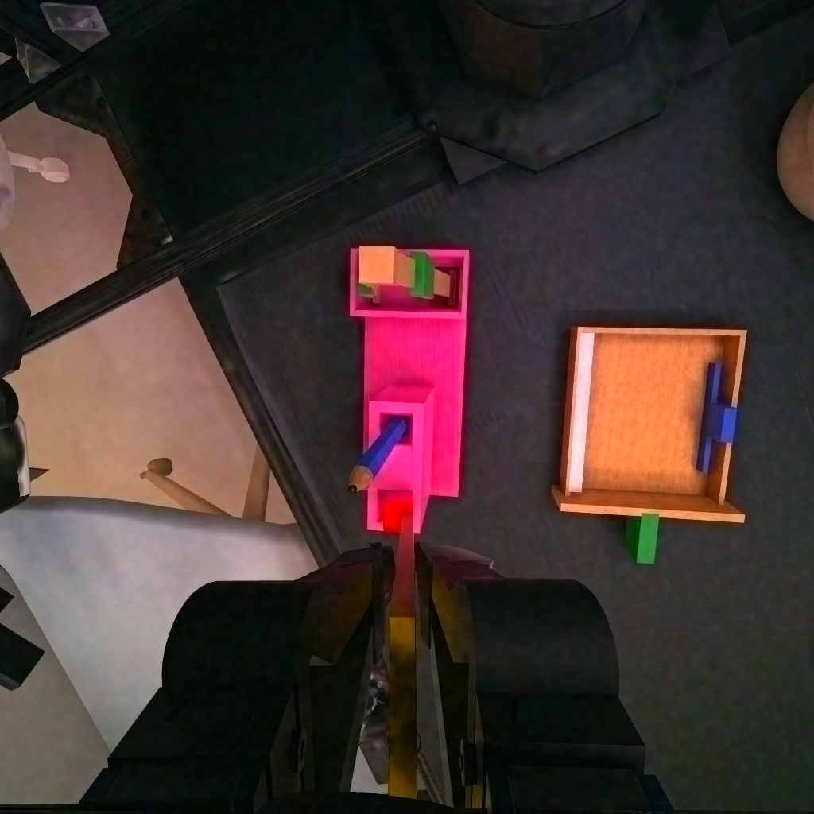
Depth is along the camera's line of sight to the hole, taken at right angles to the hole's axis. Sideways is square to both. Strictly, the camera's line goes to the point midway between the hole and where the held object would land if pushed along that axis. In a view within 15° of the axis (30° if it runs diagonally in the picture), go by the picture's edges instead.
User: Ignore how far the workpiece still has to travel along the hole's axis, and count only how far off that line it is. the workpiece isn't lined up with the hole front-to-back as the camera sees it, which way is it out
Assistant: forward, toward the camera
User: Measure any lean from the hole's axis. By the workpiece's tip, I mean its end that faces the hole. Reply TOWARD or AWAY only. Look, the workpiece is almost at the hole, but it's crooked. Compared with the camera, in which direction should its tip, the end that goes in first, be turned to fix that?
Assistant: TOWARD
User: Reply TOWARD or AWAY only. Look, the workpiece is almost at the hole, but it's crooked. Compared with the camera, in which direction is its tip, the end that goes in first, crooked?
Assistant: AWAY
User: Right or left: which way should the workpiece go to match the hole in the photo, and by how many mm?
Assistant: Left, 3 mm
